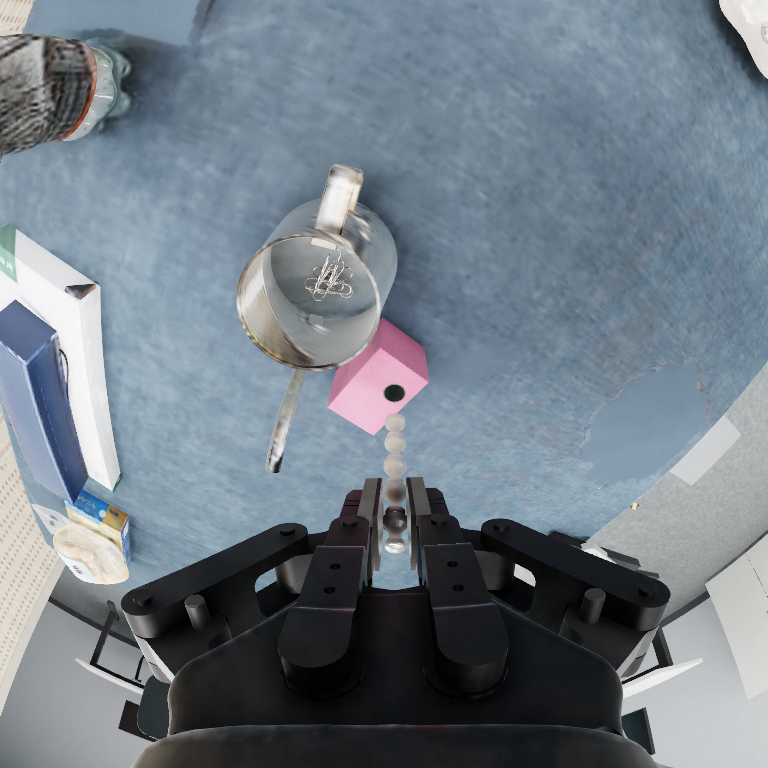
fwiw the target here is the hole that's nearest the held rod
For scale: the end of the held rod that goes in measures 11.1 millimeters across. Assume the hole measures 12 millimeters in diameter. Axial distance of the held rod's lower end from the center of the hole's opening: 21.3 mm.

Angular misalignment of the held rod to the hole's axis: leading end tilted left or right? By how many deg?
0°
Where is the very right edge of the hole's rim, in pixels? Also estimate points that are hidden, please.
(404, 393)
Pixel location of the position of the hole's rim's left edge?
(384, 393)
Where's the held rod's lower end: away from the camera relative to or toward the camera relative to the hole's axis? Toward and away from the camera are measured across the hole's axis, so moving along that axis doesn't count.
away
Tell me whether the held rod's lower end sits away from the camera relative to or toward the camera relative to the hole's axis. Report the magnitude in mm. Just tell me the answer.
2.8 mm away
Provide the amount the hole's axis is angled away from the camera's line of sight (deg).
35
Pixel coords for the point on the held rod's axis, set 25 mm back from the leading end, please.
(395, 452)
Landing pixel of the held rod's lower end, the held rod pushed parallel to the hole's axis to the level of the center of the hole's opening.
(395, 397)
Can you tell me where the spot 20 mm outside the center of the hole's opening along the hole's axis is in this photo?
(394, 414)
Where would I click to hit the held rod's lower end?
(395, 420)
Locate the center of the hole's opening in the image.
(394, 393)
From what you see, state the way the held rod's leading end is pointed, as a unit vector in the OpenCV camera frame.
[0.02, -0.57, 0.82]
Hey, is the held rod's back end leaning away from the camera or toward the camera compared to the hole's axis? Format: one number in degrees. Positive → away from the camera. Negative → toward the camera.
1
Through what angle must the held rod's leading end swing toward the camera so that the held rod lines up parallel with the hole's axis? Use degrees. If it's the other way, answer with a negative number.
-1
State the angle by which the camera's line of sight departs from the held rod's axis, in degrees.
40
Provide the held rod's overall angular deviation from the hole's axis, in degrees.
1
